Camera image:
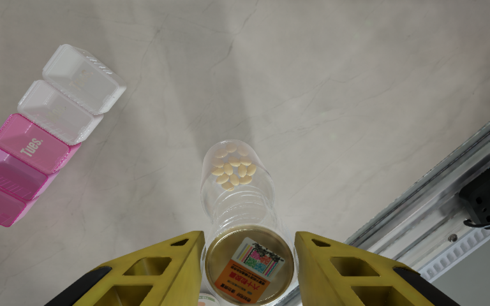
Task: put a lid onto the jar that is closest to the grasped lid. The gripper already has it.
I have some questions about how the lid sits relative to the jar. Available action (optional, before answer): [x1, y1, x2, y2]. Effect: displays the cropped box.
[200, 166, 340, 306]
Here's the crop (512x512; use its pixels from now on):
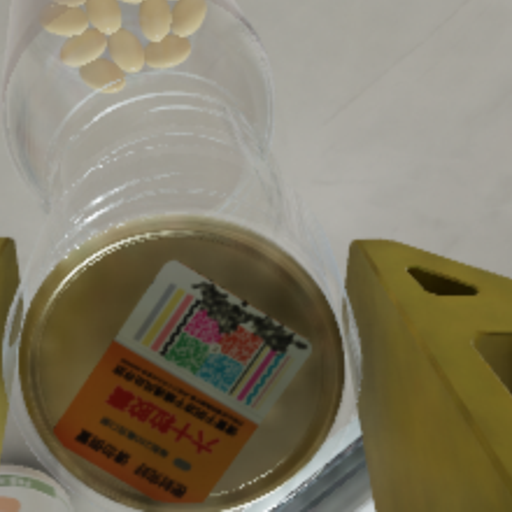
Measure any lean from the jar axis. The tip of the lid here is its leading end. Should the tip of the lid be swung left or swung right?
It should be swung left.
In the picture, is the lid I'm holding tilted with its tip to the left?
No
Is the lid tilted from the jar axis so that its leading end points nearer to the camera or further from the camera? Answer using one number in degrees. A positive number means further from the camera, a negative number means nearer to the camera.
12.1
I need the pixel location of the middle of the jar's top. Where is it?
(169, 227)
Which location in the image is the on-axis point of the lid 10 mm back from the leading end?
(181, 342)
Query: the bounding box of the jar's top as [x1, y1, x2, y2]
[49, 123, 283, 323]
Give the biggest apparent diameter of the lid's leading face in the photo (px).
309
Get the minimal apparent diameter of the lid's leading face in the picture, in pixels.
286
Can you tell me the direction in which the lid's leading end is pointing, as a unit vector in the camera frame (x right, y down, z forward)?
[0.04, -0.13, 0.99]
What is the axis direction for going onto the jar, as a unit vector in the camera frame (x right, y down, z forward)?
[-0.15, -0.30, 0.94]
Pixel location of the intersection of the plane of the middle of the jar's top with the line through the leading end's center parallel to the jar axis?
(167, 228)
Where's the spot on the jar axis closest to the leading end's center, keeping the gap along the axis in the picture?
(184, 290)
